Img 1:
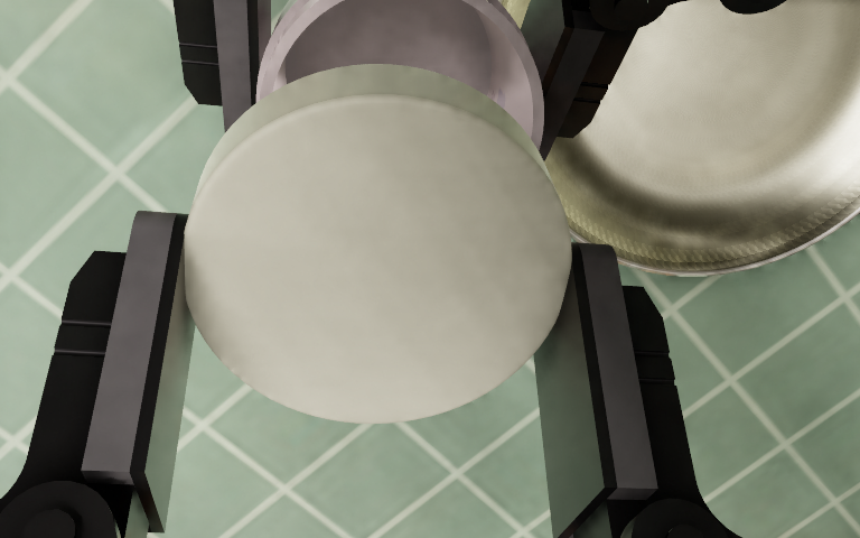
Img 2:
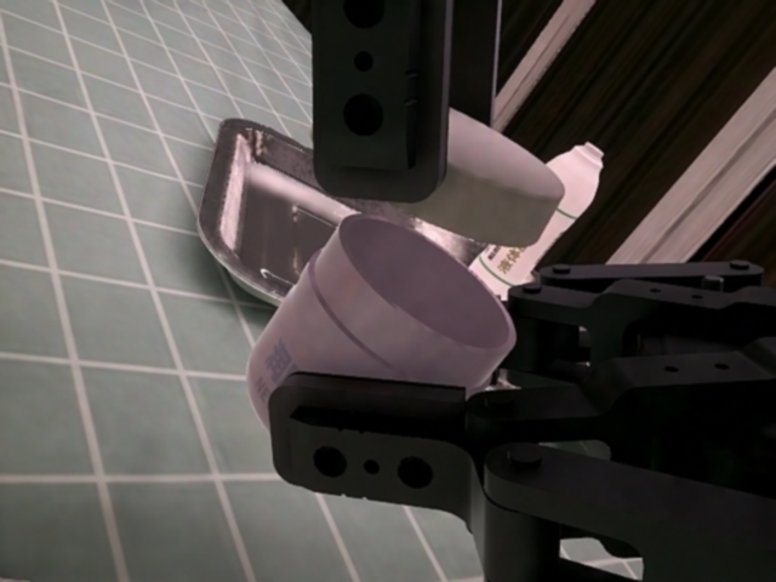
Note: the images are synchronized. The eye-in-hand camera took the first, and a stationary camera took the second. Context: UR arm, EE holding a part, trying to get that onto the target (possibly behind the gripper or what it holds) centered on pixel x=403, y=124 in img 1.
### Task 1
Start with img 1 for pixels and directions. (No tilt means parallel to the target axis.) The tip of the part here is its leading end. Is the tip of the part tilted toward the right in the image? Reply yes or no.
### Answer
yes
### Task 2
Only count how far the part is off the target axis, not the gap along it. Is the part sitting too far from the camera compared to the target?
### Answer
Yes
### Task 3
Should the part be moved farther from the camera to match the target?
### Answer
No
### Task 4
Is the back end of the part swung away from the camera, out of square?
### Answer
Yes
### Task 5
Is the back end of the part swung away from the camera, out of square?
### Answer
Yes
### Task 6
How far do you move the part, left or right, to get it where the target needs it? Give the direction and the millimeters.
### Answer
6.8 mm right
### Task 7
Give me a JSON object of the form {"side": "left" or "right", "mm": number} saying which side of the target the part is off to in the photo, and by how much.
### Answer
{"side": "left", "mm": 6.8}
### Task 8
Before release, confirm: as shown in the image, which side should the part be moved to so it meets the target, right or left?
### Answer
Right
